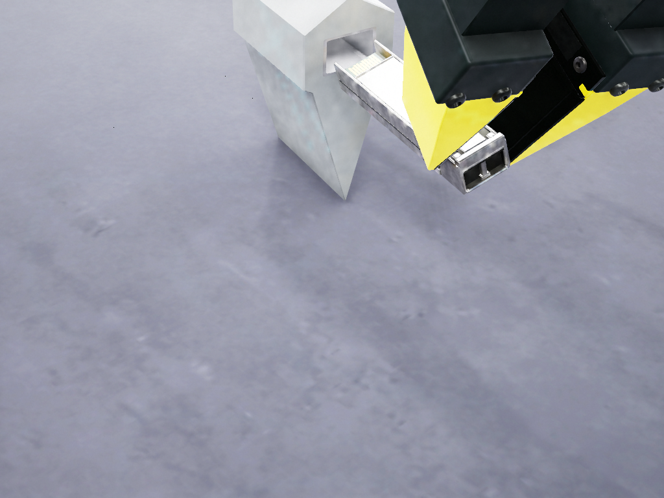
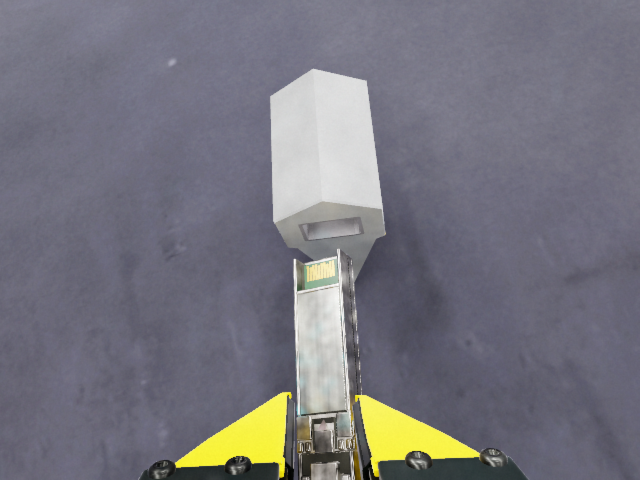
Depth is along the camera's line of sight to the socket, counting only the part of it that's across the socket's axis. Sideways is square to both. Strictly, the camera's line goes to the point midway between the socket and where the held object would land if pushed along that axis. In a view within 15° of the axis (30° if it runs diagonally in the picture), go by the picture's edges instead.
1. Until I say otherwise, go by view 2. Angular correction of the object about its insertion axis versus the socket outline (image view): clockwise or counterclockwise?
clockwise

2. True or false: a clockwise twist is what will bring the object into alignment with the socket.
True

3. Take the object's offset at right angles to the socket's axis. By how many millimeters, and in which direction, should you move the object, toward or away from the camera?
0.8 mm away from the camera

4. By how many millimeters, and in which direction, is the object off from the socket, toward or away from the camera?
0.8 mm toward the camera

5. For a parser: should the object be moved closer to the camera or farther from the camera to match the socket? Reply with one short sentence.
It should be moved farther from the camera.

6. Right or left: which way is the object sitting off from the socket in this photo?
left

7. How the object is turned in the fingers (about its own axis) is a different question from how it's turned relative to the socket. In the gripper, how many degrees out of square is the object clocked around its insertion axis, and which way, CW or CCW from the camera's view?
27° CCW

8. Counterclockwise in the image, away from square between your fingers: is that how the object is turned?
Yes
